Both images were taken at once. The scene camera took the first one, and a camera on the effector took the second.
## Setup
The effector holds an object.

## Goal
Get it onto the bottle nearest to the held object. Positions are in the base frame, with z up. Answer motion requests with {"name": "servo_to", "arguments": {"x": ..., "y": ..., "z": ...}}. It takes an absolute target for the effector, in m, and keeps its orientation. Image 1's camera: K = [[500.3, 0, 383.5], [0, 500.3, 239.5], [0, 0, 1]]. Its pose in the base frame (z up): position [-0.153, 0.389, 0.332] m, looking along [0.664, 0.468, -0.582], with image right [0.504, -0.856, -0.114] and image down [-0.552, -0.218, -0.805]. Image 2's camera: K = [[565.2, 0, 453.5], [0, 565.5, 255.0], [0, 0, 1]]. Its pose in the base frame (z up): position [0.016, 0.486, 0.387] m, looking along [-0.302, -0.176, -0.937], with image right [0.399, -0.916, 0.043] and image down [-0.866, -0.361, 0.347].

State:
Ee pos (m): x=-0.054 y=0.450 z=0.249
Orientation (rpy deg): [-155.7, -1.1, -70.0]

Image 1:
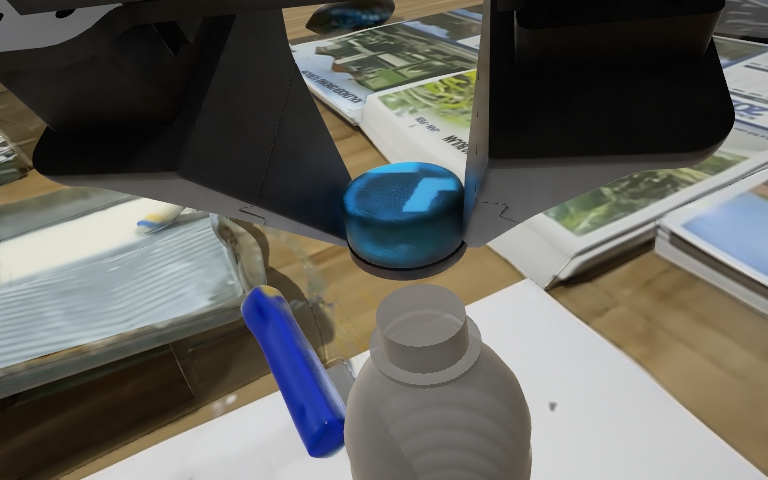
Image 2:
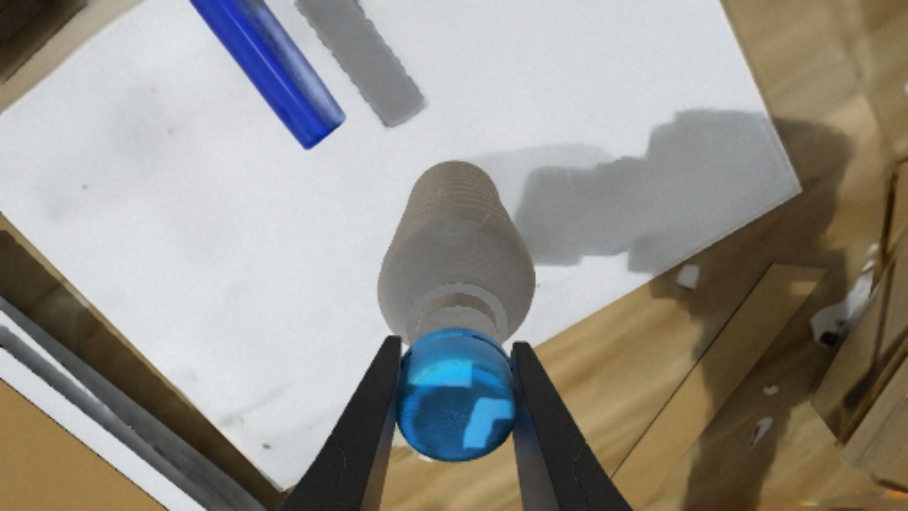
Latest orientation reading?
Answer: [-155.7, -1.1, -70.0]

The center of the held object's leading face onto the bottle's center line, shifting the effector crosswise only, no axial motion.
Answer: {"name": "servo_to", "arguments": {"x": -0.056, "y": 0.447, "z": 0.249}}
